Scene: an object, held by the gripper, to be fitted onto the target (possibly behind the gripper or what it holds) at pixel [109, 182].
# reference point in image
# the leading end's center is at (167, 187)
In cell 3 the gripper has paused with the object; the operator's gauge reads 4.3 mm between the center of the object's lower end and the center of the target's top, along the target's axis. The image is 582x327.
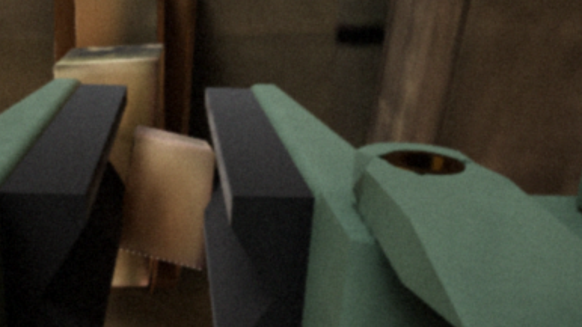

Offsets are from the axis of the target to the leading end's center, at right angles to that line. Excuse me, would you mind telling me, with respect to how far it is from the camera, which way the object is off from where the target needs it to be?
Too near the camera
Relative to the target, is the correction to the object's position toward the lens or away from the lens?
Away from the lens
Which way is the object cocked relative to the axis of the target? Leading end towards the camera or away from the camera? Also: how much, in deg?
away, 14 degrees
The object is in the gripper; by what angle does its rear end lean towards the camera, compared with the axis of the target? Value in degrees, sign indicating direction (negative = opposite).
14
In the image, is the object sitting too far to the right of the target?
Yes
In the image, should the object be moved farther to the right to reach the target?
No
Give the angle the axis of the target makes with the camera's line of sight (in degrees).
26 degrees
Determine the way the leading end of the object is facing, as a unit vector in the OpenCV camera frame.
[-0.07, -0.15, 0.99]
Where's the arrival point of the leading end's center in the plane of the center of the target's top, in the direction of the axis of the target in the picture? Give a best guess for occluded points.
(169, 178)
